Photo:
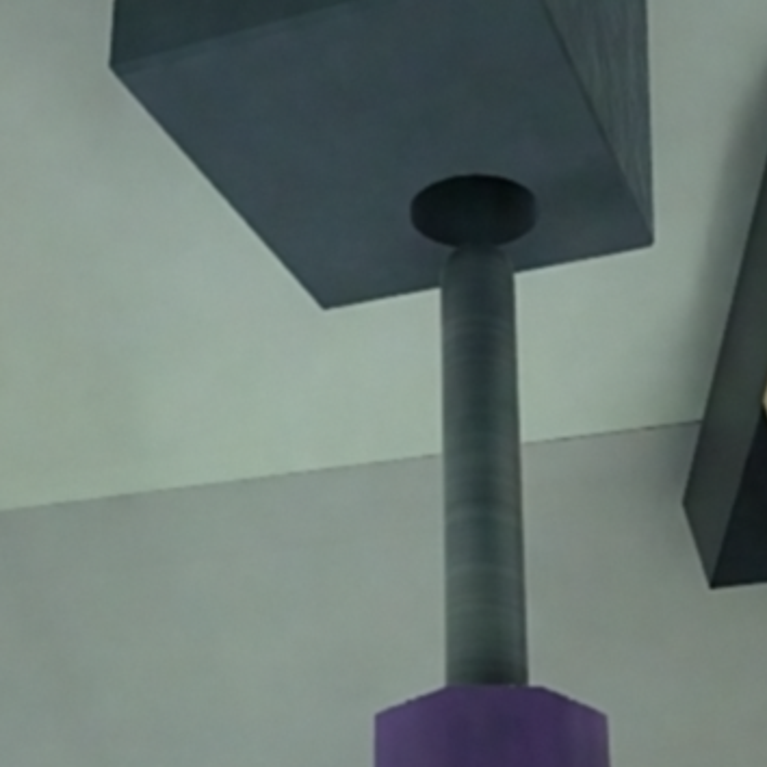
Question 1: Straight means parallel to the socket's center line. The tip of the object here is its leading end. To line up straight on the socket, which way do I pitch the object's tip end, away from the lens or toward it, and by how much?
Toward the lens, 8°
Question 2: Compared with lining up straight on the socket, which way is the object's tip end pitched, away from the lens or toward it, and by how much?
Away from the lens, 8°
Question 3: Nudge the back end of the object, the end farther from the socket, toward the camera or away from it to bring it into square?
Away from it
